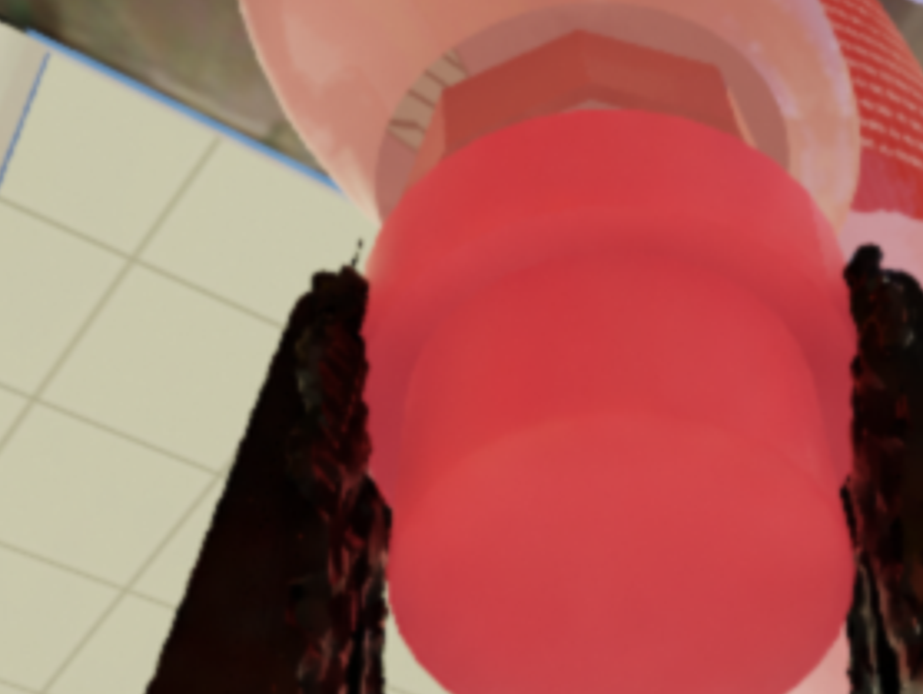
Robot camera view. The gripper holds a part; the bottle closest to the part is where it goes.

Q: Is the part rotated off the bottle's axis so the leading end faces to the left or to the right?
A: Right
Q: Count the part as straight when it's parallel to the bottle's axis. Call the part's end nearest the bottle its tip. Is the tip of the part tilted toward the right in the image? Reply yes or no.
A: yes
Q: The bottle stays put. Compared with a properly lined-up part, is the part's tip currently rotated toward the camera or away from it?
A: The tip is rotated 5° away from the camera.
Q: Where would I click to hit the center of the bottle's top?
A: (594, 246)
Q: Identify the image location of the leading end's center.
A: (603, 323)
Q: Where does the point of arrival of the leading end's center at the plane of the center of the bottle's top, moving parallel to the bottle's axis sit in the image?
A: (590, 247)
